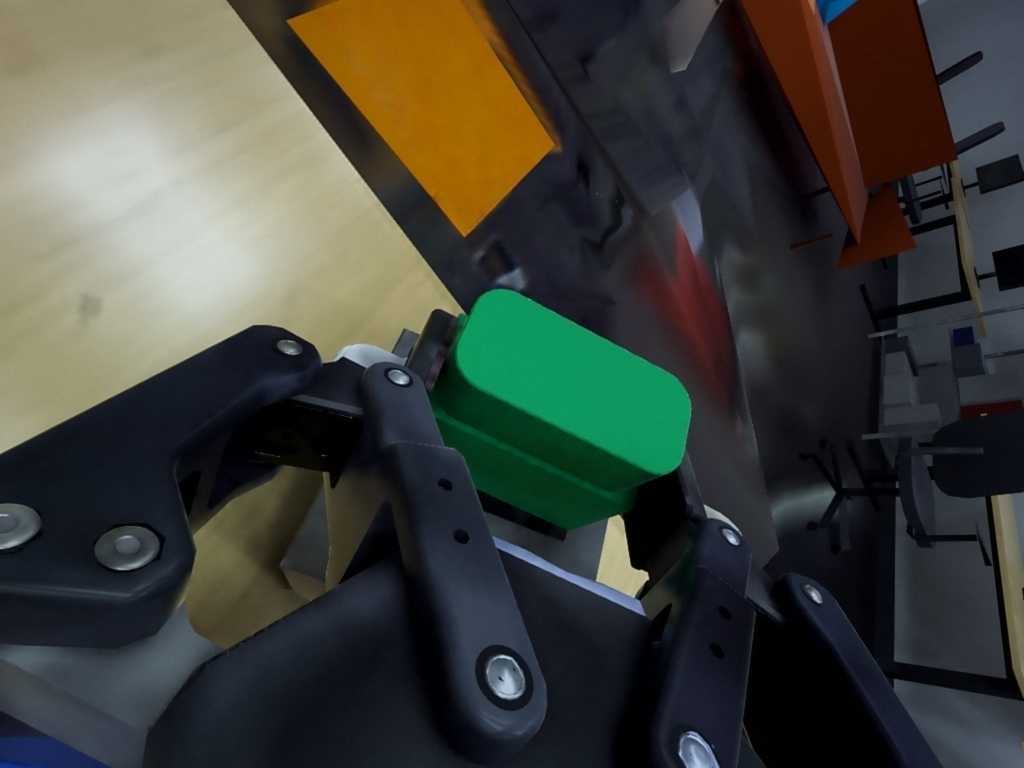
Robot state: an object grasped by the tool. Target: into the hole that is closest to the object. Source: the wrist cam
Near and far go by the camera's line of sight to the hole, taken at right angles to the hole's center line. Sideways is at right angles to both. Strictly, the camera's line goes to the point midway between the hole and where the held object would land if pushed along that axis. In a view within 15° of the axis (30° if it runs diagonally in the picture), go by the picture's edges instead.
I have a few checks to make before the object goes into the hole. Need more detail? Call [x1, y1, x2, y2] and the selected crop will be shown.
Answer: [290, 270, 700, 680]
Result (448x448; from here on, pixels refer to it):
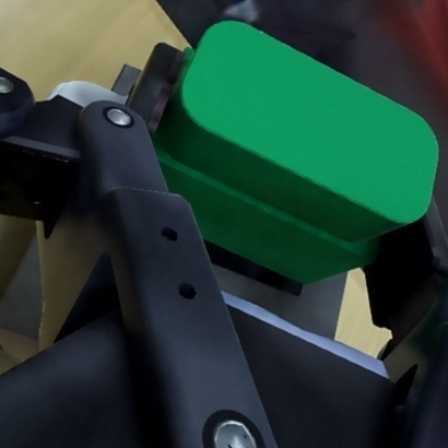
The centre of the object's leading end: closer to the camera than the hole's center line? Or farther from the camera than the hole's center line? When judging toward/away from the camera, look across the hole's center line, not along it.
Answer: farther
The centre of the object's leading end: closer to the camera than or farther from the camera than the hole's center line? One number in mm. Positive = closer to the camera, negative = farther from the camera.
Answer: -2
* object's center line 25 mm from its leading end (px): [260, 168]
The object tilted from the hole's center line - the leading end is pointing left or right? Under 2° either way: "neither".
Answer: left
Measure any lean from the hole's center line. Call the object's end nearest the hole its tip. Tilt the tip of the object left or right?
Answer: Right
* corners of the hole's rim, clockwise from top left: [137, 126], [323, 200], [299, 297], [94, 218]
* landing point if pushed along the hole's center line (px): [222, 206]
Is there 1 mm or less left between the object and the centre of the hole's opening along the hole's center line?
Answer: no
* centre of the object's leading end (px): [229, 195]
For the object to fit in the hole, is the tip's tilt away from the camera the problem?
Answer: Yes
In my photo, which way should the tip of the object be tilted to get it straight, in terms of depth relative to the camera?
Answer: Toward the camera
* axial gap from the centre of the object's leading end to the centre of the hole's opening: 9 mm
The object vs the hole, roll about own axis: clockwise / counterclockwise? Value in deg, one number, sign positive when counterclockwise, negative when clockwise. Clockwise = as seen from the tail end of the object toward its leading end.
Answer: -1
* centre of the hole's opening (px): [215, 209]
